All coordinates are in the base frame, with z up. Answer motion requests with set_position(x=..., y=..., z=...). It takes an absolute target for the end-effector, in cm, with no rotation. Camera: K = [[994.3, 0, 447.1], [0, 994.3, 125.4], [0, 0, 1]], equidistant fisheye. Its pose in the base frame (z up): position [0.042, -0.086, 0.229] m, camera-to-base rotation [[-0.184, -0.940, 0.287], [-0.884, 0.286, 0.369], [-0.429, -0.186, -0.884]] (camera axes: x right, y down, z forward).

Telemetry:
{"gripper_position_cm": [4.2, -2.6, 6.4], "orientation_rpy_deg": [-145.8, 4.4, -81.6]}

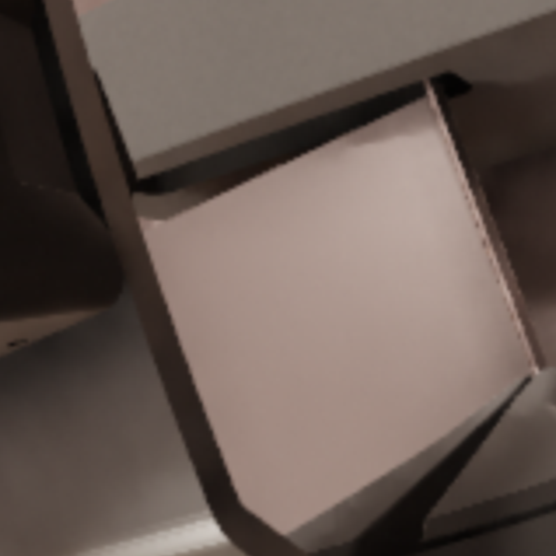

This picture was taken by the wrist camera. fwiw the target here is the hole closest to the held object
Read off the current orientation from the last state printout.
[-145.8, 4.4, -81.6]
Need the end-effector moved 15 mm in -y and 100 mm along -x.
set_position(x=-5.8, y=-4.1, z=6.4)
